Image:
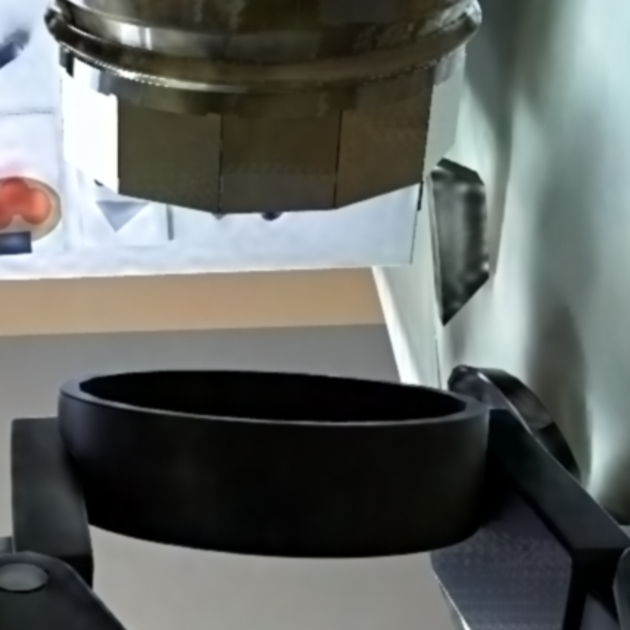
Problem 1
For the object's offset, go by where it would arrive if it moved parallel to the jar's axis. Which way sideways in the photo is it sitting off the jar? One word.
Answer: right
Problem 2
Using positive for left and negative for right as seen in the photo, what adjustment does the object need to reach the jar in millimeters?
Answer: +3.2 mm
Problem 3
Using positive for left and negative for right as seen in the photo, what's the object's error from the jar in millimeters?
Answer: -3.2 mm
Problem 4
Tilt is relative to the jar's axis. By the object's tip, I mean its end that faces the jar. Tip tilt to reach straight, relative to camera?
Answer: 25° toward the camera.
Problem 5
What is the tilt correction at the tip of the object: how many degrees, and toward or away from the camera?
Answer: 25° toward the camera
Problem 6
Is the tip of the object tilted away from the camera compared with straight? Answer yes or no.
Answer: yes
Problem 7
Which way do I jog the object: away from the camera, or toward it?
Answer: away
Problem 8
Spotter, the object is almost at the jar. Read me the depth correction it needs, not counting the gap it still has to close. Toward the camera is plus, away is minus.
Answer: -8.0 mm
